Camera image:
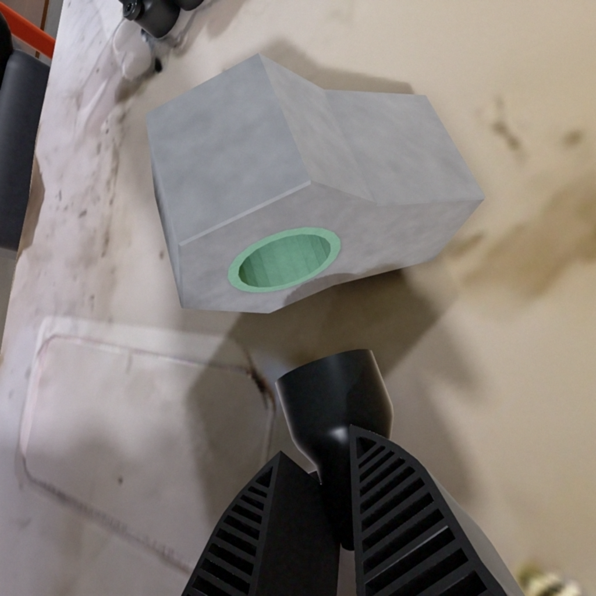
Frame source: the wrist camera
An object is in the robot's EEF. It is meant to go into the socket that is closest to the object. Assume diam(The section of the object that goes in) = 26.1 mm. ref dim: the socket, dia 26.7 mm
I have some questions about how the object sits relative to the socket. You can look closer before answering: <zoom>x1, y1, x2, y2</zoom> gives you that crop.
<zoom>120, 170, 440, 490</zoom>
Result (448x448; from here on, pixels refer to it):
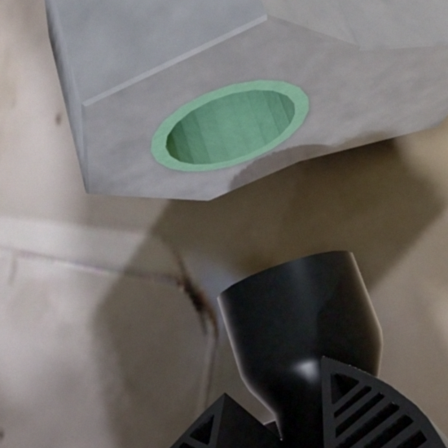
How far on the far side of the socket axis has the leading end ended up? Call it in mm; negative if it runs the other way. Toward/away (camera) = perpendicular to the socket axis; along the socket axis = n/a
3
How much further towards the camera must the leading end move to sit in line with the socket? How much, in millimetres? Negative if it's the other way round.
3
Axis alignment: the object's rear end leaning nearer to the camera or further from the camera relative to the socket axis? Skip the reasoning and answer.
Further
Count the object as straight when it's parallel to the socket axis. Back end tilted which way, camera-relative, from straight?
Away from the camera.
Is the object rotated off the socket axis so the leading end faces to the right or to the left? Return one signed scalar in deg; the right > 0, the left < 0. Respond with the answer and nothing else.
1
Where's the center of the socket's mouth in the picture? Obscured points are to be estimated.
(231, 130)
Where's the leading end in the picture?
(285, 277)
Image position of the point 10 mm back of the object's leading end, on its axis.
(303, 329)
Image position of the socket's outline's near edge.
(219, 97)
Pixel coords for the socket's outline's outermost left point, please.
(167, 152)
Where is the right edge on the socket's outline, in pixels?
(295, 107)
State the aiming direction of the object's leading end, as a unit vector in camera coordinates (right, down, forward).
[-0.30, -0.89, 0.33]
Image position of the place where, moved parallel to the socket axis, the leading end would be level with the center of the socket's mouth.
(235, 136)
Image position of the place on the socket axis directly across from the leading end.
(282, 273)
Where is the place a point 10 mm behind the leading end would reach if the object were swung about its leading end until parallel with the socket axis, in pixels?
(303, 329)
